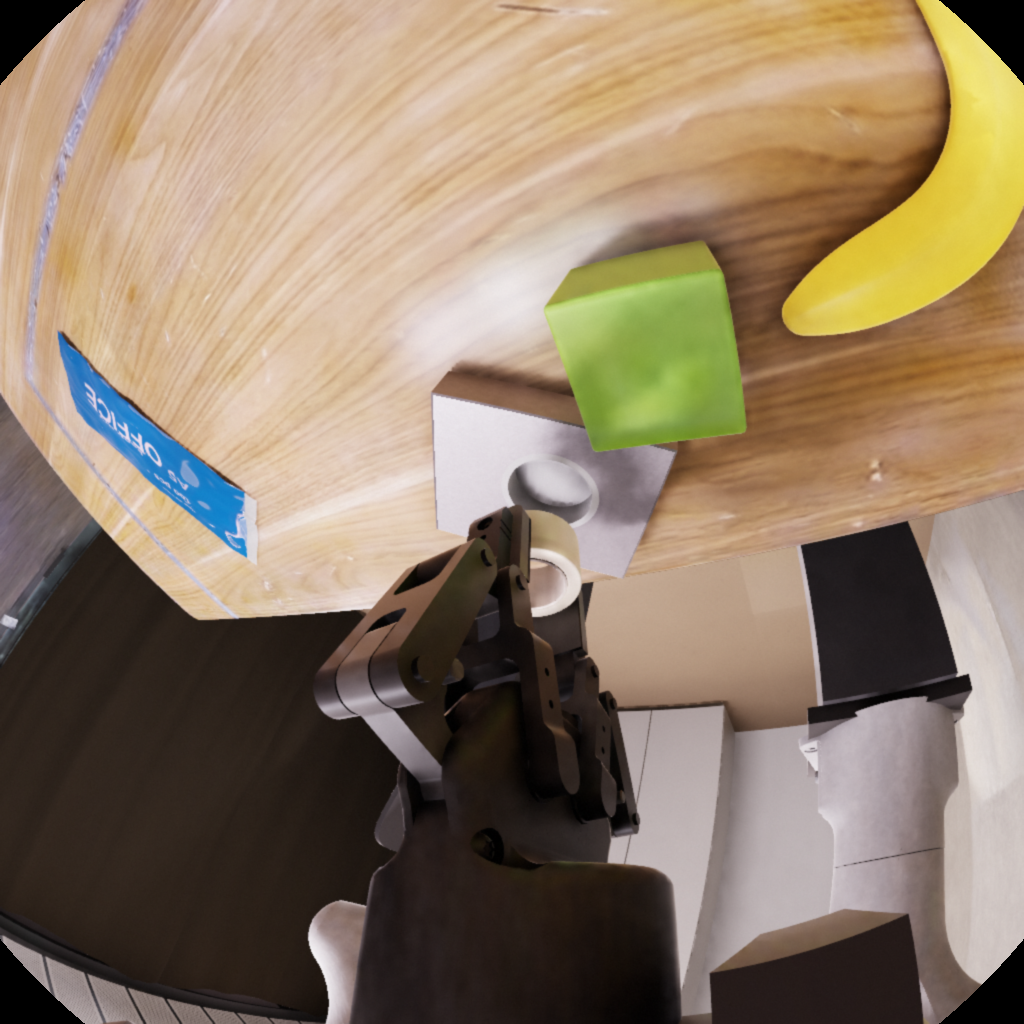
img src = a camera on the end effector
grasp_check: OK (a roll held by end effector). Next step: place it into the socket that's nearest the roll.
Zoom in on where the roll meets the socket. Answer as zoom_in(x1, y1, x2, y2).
zoom_in(450, 420, 640, 610)
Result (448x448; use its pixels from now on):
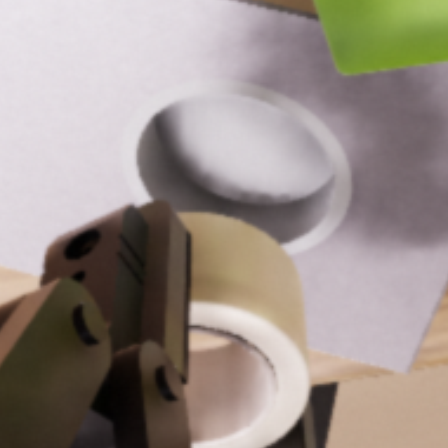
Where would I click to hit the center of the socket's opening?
(234, 175)
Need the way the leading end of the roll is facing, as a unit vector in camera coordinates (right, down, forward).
[0.05, -0.61, 0.79]
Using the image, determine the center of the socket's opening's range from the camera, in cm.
21.8 cm
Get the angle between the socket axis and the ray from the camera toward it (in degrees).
43.3
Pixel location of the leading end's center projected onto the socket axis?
(195, 296)
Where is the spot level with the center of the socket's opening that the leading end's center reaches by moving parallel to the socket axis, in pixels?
(232, 176)
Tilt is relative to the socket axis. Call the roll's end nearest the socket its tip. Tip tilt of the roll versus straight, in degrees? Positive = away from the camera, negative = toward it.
+9.7°
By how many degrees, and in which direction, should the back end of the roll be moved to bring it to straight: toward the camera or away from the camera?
9.7°, away from the camera
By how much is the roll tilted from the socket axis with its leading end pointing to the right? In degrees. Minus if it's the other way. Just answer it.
-11.1
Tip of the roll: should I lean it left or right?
Right.
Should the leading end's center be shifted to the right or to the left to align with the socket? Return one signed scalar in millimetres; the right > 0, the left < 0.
0.3
